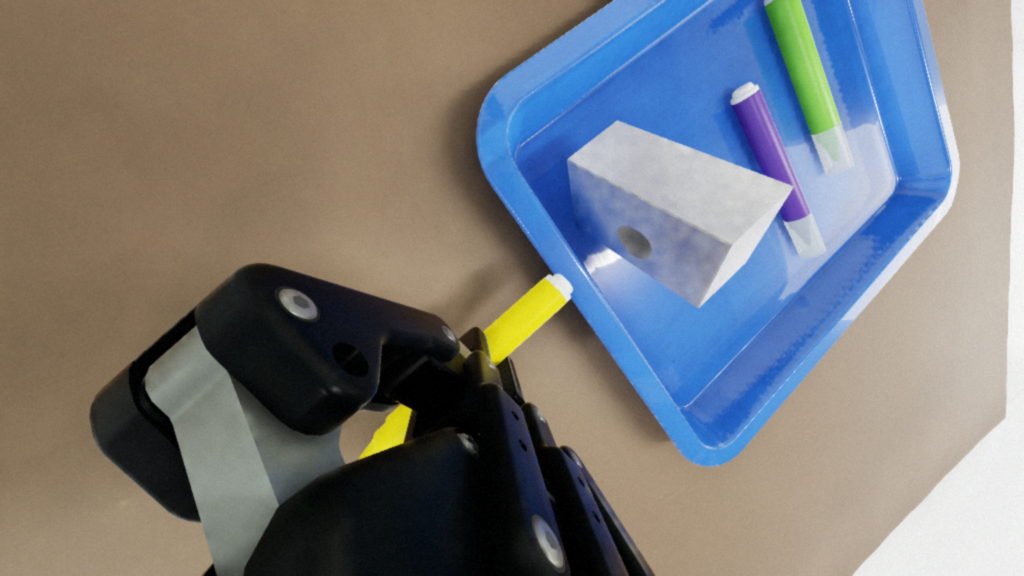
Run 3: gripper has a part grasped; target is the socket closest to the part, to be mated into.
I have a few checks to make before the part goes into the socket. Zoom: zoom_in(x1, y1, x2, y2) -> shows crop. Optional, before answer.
zoom_in(420, 160, 660, 400)
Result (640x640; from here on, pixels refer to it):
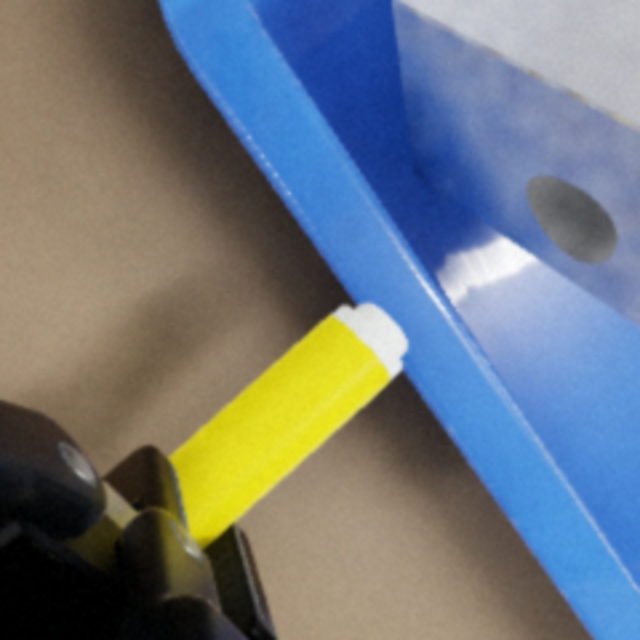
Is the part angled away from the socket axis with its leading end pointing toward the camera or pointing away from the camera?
Toward
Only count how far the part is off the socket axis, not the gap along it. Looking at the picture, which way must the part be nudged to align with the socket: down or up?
Down
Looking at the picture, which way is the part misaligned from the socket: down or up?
Up
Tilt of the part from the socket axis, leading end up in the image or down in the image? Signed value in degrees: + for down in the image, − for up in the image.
-1
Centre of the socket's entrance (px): (570, 220)
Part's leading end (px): (390, 323)
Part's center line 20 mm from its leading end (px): (303, 401)
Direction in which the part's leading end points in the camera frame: [0.75, -0.66, 0.05]
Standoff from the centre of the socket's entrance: 37.7 mm
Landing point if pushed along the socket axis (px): (544, 190)
